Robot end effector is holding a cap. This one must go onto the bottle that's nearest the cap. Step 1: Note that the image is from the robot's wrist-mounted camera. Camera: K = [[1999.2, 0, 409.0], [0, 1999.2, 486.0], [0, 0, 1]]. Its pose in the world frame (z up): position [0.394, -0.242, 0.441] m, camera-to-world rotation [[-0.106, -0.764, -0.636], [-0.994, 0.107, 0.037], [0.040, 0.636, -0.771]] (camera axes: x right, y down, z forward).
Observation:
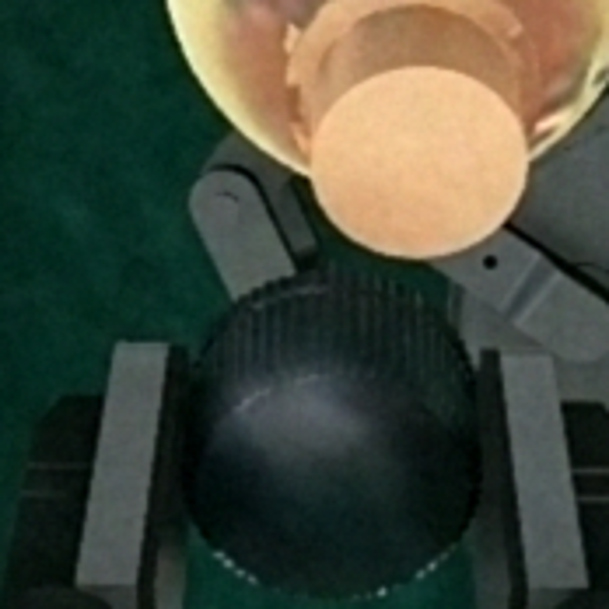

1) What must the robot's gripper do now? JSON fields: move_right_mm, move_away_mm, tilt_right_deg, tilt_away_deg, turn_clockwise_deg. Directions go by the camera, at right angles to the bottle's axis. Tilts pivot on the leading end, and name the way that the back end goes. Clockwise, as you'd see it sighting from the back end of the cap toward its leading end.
{"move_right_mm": 10.6, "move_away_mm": -7.0, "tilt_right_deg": 0, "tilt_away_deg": 4, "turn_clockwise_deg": 0}
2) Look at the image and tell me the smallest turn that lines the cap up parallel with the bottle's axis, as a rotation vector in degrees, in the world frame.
[0, -4, 0]
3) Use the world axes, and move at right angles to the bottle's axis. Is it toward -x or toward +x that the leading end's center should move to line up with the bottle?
+x
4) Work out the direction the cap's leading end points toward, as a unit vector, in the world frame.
[-0.07, 0.00, -1.00]
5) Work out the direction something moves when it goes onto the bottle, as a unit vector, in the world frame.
[0.00, 0.00, -1.00]
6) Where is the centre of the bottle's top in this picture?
(419, 166)
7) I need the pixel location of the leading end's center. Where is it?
(332, 395)
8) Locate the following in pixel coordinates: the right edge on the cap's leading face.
(477, 388)
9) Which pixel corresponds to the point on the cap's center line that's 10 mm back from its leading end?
(332, 450)
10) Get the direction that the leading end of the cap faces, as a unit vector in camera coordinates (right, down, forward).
[-0.03, -0.58, 0.82]
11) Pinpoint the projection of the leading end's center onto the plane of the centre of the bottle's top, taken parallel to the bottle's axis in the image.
(329, 223)
